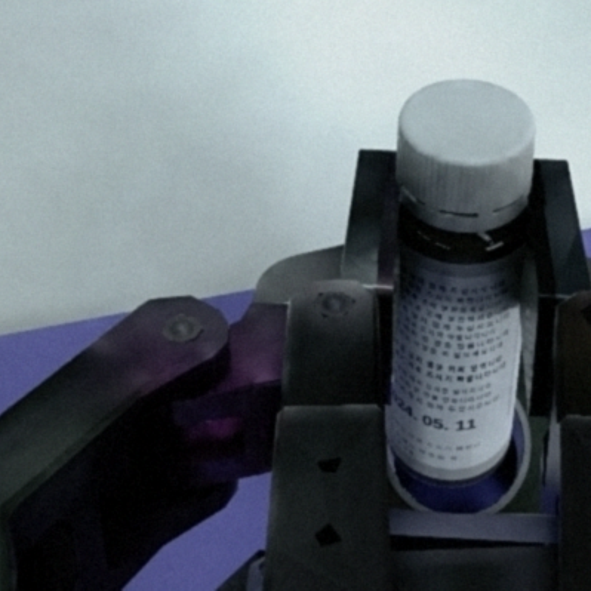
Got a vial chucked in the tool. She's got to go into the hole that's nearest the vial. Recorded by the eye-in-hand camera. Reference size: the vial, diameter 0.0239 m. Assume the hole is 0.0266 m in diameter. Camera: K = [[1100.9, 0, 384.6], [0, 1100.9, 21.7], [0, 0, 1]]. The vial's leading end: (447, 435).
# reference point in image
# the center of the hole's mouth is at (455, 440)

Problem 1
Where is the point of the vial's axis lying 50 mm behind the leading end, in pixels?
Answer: (459, 249)
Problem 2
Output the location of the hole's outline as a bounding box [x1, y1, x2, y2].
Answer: [388, 372, 522, 514]
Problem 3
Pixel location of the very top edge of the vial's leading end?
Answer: (444, 384)
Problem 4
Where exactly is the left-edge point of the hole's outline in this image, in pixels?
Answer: (387, 441)
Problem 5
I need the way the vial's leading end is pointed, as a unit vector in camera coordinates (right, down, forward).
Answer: [-0.01, 0.83, 0.56]
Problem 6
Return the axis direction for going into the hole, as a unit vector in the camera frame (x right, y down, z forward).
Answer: [0.04, 0.50, 0.86]
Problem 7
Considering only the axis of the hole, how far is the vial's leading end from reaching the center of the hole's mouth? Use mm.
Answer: Can't tell exactly from nearly end-on: about 0 to 25 mm. A look from the side would settle it.
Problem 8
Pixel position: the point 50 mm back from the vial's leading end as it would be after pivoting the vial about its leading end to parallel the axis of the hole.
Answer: (450, 377)
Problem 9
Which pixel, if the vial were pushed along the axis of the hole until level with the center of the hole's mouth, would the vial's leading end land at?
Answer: (447, 442)
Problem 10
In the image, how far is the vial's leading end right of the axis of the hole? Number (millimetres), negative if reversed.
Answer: -2
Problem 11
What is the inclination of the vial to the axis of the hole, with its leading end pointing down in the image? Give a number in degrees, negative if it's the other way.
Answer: 26
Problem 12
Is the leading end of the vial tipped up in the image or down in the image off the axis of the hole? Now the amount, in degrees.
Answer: Down, 26°
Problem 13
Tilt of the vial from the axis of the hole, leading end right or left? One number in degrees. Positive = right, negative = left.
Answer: -3
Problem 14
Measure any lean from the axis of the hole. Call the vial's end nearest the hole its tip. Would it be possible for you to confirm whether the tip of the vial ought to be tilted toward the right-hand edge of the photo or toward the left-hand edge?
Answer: It ought to be tilted toward the right-hand edge.
